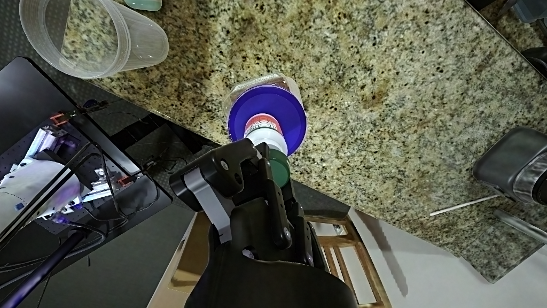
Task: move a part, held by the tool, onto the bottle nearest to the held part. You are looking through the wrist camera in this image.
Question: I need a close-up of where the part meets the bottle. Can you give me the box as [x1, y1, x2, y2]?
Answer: [220, 120, 320, 220]
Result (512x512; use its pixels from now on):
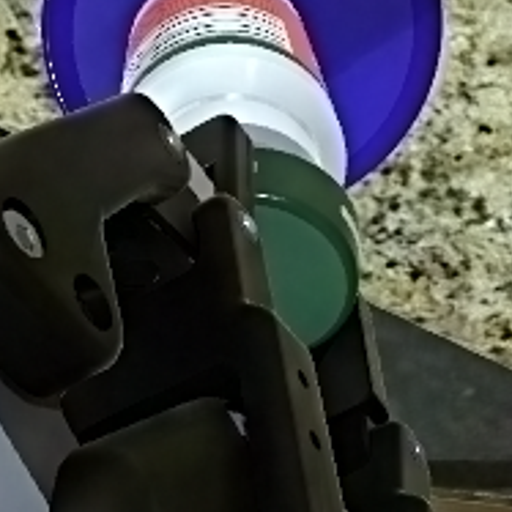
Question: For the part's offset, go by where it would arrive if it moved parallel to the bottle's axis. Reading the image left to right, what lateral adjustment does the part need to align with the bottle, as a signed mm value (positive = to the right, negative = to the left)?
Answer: -4 mm
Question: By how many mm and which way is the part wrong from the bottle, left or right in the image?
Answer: 4 mm right
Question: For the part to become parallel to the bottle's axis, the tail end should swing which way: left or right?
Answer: Right
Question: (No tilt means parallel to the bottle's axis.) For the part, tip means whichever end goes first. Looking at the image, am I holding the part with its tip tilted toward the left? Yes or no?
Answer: No
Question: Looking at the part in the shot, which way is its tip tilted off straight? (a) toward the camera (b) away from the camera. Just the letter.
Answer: a
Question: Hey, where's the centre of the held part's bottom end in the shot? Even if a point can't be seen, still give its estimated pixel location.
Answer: (258, 234)
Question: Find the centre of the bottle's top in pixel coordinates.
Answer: (235, 212)
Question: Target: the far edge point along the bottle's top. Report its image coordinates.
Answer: (246, 295)
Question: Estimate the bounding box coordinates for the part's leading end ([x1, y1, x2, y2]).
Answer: [157, 147, 360, 313]
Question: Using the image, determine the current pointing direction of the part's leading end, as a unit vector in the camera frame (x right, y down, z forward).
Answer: [0.09, -0.54, 0.84]
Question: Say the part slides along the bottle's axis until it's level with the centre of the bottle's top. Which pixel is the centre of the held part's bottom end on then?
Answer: (255, 210)
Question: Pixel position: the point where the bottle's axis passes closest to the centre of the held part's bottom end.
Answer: (238, 236)
